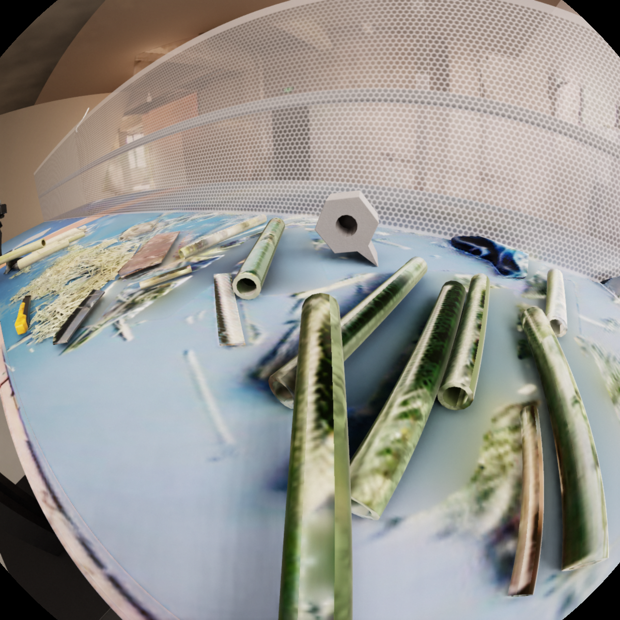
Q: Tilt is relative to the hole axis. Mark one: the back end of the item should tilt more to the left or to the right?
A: left

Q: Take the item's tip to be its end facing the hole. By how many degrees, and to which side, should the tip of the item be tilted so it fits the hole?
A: 10° to the right

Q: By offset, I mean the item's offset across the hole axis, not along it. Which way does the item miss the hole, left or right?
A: left

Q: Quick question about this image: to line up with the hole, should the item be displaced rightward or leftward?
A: It should be displaced rightward.

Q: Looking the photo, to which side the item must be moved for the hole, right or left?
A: Right

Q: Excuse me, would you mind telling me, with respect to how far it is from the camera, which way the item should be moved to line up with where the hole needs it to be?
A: Nearer the camera

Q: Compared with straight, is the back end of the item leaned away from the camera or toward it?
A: Away from the camera

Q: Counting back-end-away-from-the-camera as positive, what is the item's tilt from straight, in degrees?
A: 3 degrees

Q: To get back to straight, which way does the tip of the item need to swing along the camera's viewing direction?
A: Away from the camera
